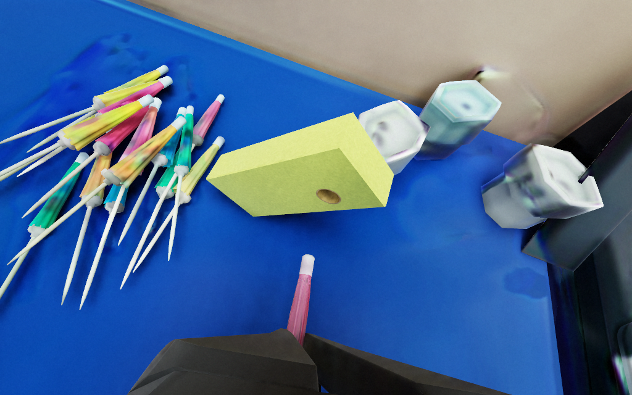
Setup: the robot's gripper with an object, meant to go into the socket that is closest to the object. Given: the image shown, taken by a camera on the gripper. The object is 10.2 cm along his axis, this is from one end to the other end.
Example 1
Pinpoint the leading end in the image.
(308,255)

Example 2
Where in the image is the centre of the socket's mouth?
(328,196)

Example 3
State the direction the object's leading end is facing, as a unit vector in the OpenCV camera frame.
[0.16, -0.87, 0.46]

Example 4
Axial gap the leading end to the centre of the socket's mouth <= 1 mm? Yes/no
no

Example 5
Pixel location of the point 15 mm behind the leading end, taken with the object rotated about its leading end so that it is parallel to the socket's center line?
(295,290)

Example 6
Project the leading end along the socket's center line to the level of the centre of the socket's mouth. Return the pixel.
(330,197)

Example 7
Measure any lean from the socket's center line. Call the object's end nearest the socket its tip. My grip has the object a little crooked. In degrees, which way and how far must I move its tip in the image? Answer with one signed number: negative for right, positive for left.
-10°

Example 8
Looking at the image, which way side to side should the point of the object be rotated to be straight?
Right

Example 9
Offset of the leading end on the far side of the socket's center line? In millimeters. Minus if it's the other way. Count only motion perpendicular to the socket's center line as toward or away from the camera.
-0.2

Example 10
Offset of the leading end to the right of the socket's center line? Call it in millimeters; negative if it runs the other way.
1.0
